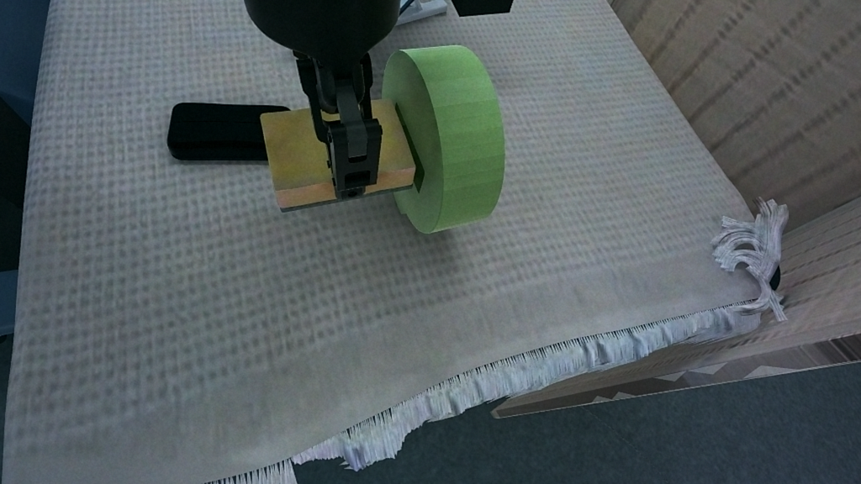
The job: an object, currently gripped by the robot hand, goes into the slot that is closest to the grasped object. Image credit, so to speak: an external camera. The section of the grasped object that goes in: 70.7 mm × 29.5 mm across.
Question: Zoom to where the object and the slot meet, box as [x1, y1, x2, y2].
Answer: [230, 20, 450, 240]
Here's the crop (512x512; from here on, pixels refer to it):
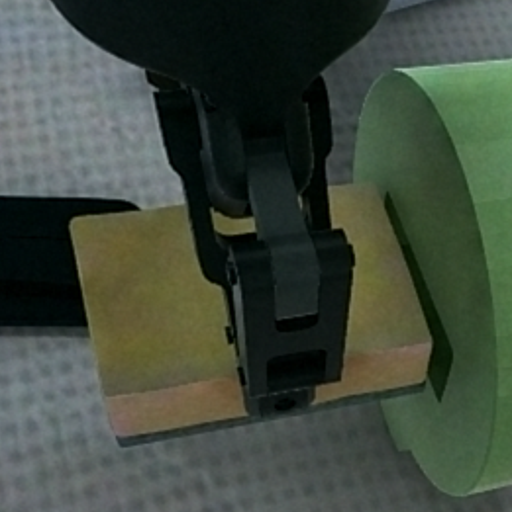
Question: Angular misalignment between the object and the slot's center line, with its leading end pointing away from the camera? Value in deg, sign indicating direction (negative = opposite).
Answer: -3
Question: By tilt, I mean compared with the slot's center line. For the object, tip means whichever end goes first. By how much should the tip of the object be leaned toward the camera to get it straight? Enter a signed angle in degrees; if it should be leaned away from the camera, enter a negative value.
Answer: -3°
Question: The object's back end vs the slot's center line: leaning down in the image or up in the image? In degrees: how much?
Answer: 0°
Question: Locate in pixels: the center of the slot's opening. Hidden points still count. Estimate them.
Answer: (413, 296)
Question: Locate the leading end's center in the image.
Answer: (401, 285)
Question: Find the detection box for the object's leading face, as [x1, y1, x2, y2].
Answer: [372, 177, 436, 393]
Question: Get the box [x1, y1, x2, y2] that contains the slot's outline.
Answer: [377, 186, 454, 406]
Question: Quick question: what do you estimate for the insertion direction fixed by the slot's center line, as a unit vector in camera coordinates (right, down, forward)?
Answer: [0.93, -0.22, 0.30]
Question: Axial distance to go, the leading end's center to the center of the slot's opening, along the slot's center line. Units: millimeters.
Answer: 3.2 mm
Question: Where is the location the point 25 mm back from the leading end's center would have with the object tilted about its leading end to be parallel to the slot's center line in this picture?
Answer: (330, 296)
